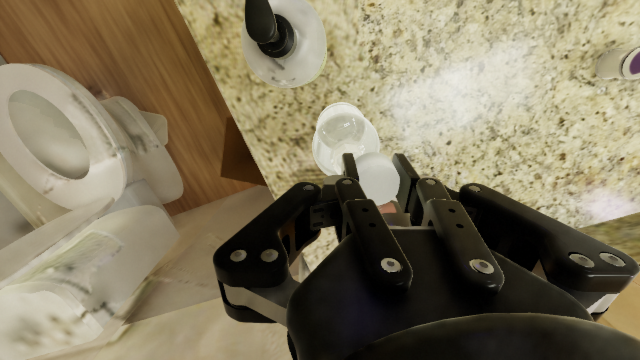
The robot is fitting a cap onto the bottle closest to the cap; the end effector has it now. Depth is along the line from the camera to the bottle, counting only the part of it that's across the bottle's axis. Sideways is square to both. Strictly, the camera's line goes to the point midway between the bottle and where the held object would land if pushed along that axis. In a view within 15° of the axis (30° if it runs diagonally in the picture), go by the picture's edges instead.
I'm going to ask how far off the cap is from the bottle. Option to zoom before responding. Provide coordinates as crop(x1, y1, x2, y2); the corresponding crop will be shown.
crop(320, 120, 420, 220)
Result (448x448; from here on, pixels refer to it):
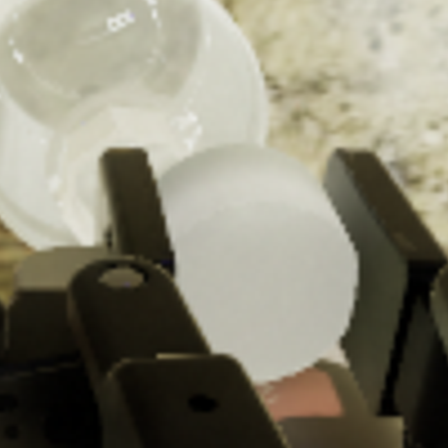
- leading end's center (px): (230, 235)
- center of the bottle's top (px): (133, 199)
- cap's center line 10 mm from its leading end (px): (243, 268)
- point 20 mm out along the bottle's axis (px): (144, 243)
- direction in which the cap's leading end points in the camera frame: [0.00, -0.48, 0.88]
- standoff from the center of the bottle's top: 18.9 mm
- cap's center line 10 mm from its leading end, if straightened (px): (242, 260)
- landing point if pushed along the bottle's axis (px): (212, 194)
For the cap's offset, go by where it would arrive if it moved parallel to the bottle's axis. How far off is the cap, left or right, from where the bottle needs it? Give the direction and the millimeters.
12.1 mm right
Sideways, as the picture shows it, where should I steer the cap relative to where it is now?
Further left
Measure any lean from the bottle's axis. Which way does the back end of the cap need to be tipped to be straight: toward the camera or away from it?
The back end needs to be tipped toward the camera.
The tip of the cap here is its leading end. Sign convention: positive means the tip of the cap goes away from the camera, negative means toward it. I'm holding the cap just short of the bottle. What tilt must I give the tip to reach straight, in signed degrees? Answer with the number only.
7
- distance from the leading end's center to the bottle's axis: 12.7 mm
